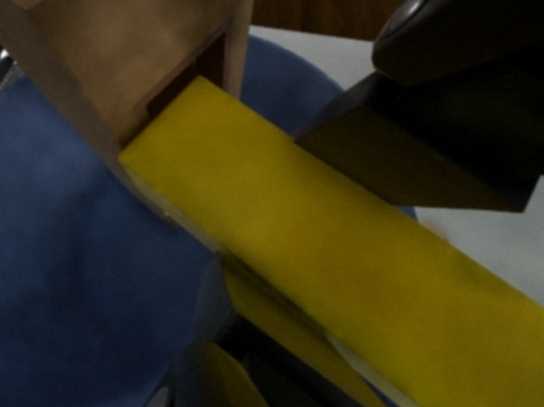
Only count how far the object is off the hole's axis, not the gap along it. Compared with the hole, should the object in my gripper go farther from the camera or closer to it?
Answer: It should go farther from the camera.
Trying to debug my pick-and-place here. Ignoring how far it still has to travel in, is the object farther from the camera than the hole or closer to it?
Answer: Closer
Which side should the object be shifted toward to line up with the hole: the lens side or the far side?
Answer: the far side
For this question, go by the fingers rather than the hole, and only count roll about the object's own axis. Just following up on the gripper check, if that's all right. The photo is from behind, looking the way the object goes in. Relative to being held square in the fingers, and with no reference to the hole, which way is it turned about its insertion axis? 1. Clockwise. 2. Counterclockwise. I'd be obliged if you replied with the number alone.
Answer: 1
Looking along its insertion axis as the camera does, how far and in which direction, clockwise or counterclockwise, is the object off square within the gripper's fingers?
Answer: It's 12° clockwise off square in the fingers.
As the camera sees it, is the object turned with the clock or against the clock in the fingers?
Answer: with
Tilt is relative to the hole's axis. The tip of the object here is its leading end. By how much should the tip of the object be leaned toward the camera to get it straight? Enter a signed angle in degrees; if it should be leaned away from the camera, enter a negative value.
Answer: -5°
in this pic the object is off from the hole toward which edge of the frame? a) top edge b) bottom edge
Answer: b
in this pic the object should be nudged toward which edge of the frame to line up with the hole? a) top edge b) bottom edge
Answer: a
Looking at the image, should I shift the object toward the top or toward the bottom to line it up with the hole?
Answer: Shift it toward the top of the image.
